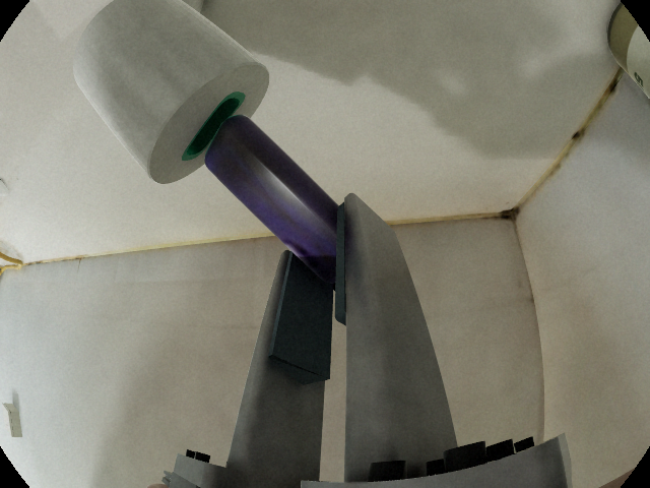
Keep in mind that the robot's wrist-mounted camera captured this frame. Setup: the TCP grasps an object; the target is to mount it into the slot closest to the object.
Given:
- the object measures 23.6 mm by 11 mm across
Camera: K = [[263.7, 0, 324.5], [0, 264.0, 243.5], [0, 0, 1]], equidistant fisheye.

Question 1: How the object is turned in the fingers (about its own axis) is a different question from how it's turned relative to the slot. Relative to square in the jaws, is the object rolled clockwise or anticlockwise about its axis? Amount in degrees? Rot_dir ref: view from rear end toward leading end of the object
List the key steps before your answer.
Across its leading end, its midline runs from (207, 155) to (231, 112)
Square in the fingers, that would run from (204, 156) to (234, 112)
So it's rolled about 10° anticlockwise
=> 10° anticlockwise
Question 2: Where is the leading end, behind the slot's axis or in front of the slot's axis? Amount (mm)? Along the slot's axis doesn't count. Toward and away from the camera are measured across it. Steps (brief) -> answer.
Leading end at (218, 135), slot at (212, 127)
Gap along the axis ≈ 2.2 mm
Pushed straight in, it lands at (214, 131)
Its miss has a component of 4.0 px away from the viewer
Scale that way ≈ 1.07 px/mm
Offset = 4.0 / 1.07 = 3.7 mm
=> 3.7 mm behind
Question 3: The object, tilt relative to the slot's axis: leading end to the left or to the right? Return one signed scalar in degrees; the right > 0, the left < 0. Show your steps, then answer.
Leading end at (218, 135)
50 mm back along its center line: (322, 237)
If it were straight, that would be at (320, 238)
The difference has a component of 1.6 px to the right
At about 2.96 px/mm, that's 1.6 / 2.96 = 0.5 mm
Its rear end leans asin(0.5 / 50) = 1° that way, so its leading end points to the left
=> -1
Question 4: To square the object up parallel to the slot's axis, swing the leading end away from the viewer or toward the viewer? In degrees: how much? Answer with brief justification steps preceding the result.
Leading end at (218, 135)
50 mm back along its center line: (322, 237)
If it were straight, that would be at (320, 238)
The difference has a component of 0.5 px toward the viewer
At about 0.57 px/mm, that's 0.5 / 0.57 = 0.9 mm
Its rear end leans asin(0.9 / 50) = 1° that way, so its leading end points away from the viewer
=> 1° toward
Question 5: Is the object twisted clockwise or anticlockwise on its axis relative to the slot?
anticlockwise
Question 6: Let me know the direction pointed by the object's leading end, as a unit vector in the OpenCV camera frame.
[-0.70, -0.69, -0.20]
